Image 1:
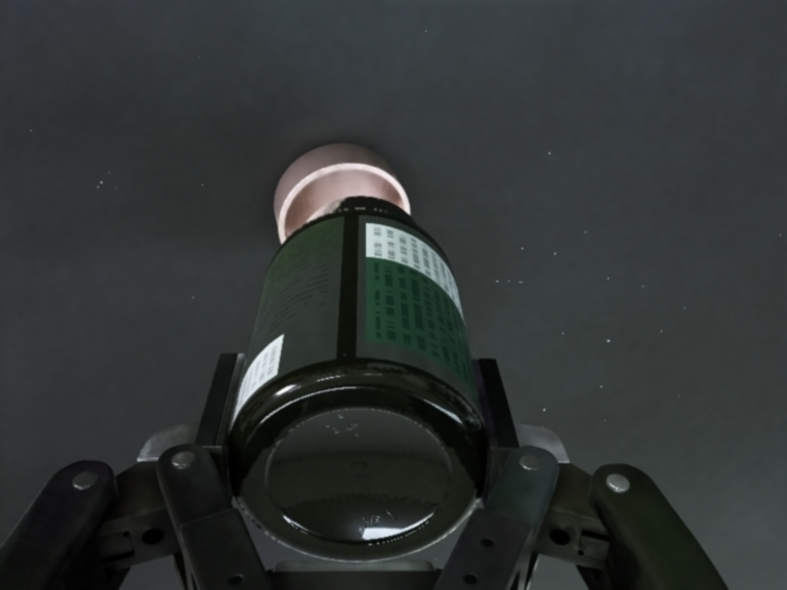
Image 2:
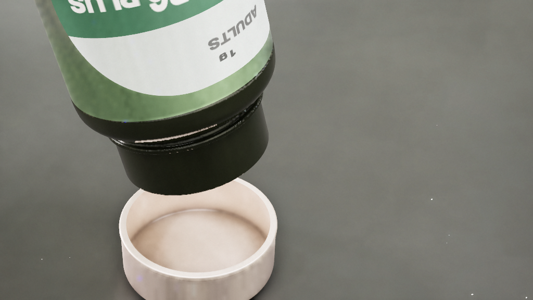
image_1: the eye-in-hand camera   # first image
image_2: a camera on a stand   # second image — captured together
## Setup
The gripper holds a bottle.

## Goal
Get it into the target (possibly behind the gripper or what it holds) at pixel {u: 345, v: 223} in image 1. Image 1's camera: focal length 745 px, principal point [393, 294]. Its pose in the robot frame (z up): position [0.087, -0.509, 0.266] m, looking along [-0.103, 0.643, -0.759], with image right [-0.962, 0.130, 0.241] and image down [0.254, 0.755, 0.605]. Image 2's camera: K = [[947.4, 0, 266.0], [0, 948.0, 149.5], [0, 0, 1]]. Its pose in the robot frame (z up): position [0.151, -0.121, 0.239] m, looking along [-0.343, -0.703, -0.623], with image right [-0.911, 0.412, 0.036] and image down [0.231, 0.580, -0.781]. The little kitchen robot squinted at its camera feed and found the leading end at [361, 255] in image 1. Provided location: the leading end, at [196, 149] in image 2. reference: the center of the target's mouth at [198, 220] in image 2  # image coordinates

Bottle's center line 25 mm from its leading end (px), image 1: [360, 290]
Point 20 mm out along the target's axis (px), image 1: [355, 251]
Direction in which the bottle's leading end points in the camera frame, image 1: [-0.03, -0.52, 0.85]
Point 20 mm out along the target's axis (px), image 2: [198, 175]
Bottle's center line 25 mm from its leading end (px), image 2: [177, 84]
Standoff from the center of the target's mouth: 27.9 mm
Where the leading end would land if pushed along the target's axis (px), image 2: [197, 213]
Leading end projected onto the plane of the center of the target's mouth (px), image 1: [346, 215]

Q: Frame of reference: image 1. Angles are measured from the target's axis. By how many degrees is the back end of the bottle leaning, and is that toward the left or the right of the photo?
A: 10°, toward the left.

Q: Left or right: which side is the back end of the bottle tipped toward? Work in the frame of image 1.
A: Left

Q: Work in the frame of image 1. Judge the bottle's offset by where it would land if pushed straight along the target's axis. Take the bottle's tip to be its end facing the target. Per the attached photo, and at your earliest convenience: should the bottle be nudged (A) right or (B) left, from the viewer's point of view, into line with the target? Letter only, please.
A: B

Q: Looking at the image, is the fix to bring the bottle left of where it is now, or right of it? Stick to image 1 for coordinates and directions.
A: The fix is to bring it left.

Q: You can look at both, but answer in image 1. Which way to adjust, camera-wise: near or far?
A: Far.

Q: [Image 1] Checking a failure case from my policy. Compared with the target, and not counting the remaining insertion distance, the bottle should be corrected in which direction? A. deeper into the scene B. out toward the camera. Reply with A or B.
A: A

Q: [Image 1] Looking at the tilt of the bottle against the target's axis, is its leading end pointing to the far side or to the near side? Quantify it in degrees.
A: 10° to the far side

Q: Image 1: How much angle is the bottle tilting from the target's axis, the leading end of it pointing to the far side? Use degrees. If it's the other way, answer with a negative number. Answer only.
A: 10
